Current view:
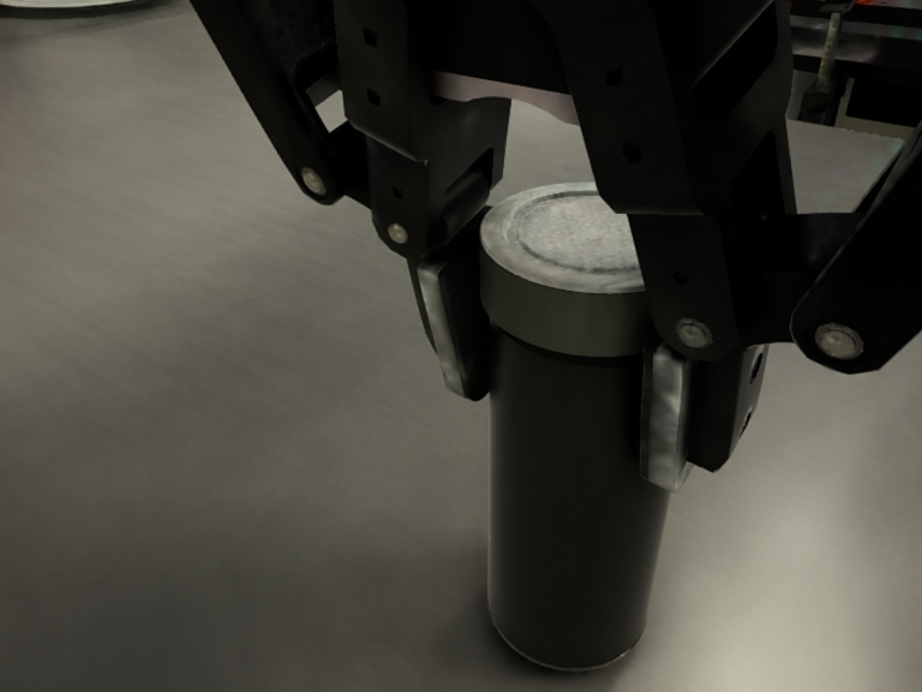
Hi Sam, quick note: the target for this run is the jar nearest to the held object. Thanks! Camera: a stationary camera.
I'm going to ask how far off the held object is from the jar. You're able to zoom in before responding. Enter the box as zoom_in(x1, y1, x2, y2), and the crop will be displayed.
zoom_in(390, 170, 840, 620)
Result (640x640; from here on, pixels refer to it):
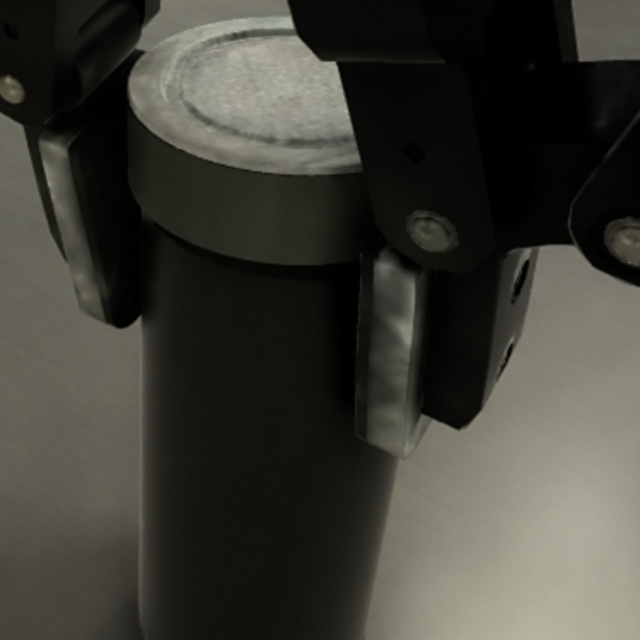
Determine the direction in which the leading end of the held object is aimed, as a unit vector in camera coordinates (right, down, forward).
[0.02, 0.82, 0.57]
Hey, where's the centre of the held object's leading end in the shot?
[285, 172]
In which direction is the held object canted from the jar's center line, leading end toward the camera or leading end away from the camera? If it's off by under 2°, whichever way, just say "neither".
neither
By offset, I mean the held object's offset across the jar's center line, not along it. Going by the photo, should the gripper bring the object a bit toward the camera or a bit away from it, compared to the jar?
A bit away from the camera, 3 mm.
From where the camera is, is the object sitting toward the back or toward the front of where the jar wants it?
front
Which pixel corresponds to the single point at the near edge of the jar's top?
[284, 279]
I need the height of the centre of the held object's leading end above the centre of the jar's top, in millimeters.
5 mm
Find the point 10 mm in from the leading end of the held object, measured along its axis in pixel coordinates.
[290, 102]
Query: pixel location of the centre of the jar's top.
[292, 190]
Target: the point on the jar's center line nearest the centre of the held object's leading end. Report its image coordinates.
[295, 160]
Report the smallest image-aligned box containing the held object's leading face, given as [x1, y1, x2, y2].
[128, 100, 447, 264]
